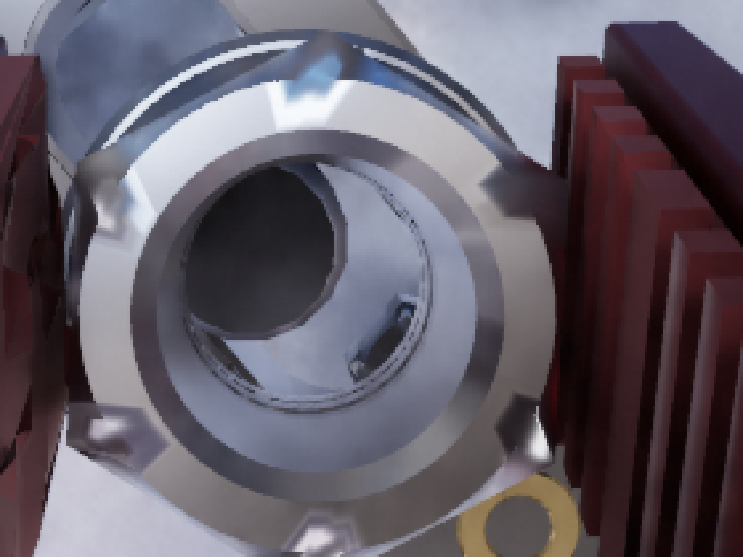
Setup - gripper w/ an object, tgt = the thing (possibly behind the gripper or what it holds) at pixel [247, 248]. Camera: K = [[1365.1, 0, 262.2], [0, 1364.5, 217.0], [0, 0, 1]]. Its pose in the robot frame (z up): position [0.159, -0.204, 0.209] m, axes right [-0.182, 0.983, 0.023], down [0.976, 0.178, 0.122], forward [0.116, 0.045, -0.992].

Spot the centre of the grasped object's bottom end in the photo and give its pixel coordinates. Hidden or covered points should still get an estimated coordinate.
(302, 279)
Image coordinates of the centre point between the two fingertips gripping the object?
(306, 223)
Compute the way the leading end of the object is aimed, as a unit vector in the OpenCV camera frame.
[0.00, -0.02, 1.00]
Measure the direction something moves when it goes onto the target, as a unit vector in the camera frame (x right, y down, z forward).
[-0.02, -0.12, 0.99]
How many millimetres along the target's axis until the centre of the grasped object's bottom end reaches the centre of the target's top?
Hard to tell when looking along the axis: about 1 to 12 mm. A side view would help.
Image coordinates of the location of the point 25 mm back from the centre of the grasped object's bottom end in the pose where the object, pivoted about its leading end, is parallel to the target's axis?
(330, 369)
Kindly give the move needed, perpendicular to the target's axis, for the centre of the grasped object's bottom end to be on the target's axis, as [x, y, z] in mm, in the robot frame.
[-0.1, -3.5, 0.0]
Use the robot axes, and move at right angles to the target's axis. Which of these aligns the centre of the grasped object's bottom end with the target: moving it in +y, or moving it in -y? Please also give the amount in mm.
-y, 3.5 mm
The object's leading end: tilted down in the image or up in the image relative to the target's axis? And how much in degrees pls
down, 5.8°
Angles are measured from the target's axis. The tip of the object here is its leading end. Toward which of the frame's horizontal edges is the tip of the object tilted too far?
Toward the bottom edge
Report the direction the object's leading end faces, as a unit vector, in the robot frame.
[0.09, 0.04, -0.99]
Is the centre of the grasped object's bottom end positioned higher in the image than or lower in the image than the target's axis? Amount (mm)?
lower, 0.7 mm
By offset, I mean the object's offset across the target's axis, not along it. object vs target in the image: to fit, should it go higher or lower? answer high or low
high
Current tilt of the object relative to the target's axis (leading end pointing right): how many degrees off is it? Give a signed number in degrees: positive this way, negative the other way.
1.4
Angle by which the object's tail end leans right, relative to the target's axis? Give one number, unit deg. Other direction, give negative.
-1.4
